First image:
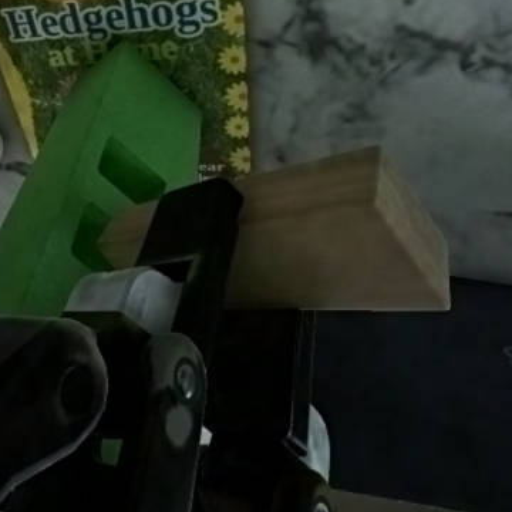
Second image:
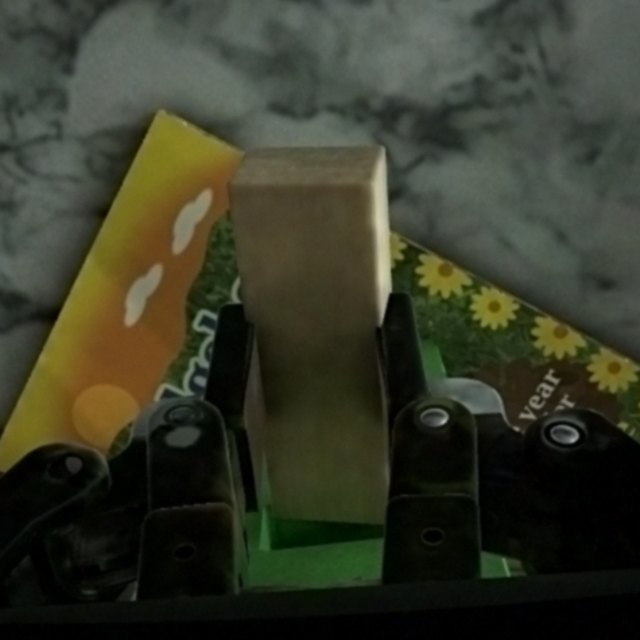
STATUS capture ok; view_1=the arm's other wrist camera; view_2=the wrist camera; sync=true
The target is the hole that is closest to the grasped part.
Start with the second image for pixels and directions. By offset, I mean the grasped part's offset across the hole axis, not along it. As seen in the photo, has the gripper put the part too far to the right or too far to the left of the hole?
It has put it too far to the right.

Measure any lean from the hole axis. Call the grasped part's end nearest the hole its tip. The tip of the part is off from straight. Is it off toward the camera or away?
away

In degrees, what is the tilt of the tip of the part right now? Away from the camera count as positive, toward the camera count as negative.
+14°

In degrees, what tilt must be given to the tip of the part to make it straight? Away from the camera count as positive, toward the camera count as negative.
-14°

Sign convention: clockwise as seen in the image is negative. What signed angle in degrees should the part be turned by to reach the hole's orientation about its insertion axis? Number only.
12

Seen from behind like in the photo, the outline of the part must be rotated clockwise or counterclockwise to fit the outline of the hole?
counterclockwise

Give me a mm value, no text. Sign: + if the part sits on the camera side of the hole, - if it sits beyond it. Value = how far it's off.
3

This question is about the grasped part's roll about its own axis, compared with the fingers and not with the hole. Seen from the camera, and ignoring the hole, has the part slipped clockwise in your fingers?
Yes

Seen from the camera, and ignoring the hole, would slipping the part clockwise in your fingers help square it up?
No

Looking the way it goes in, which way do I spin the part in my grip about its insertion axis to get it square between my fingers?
Counterclockwise
